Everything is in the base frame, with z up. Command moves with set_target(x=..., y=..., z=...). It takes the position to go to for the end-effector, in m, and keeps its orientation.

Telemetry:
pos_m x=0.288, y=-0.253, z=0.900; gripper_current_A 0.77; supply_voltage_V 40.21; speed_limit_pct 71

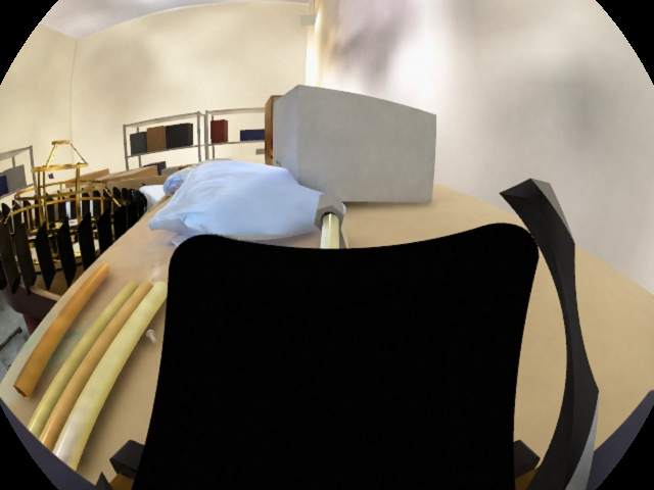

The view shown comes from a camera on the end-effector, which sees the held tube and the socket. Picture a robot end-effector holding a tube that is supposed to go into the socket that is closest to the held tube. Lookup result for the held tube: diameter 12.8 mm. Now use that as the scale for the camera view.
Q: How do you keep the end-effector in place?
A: set_target(x=0.288, y=-0.253, z=0.900)
